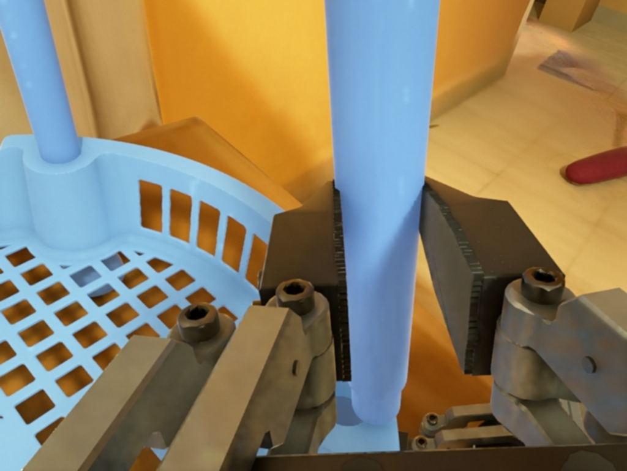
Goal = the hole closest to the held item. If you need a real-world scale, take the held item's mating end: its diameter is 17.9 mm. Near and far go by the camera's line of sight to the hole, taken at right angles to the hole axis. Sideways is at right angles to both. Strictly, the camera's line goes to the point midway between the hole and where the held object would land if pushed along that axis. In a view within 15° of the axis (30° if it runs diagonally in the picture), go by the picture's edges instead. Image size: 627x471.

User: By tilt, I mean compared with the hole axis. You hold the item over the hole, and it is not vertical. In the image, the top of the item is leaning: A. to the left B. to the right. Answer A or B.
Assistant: A
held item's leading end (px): [375, 403]
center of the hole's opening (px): [346, 402]
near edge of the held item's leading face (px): [369, 425]
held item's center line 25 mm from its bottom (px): [376, 365]
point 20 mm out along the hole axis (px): [355, 374]
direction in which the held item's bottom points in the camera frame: [0.08, 0.75, 0.66]
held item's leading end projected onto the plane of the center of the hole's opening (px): [374, 407]
